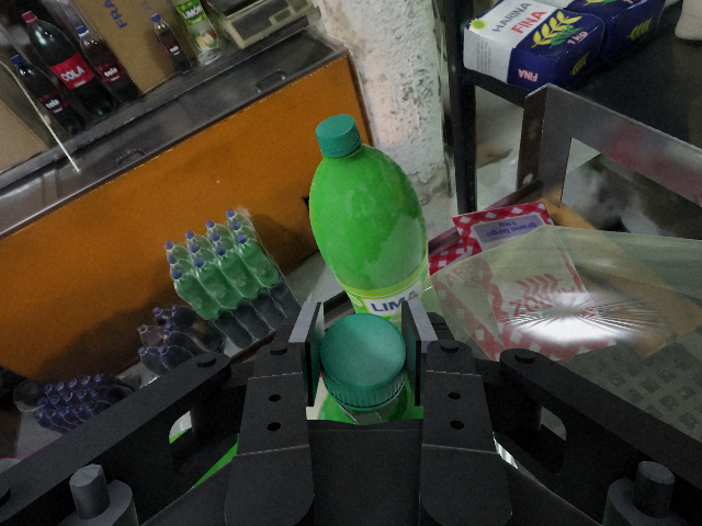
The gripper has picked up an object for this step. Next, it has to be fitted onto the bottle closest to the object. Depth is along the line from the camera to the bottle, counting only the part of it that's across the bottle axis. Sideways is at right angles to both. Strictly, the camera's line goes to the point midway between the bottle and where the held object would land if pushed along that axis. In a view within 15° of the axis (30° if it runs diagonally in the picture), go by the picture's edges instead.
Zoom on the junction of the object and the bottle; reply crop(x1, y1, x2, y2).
crop(290, 310, 450, 470)
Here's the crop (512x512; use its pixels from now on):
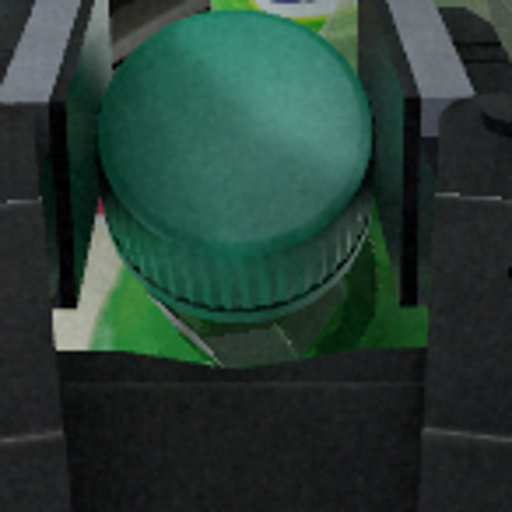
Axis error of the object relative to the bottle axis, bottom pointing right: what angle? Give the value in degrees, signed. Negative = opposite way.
-12
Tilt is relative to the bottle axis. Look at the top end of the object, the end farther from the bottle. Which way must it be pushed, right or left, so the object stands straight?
Left
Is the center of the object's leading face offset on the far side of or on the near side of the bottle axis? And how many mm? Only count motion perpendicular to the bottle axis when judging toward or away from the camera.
near side, 4.4 mm
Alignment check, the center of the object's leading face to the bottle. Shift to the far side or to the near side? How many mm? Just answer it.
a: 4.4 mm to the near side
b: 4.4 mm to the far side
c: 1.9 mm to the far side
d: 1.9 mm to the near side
b
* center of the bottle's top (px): (232, 239)
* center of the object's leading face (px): (237, 189)
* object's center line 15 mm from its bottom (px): (234, 127)
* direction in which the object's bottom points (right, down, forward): [0.04, 0.65, 0.76]
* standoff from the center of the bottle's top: 19.0 mm
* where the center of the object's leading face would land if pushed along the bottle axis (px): (272, 250)
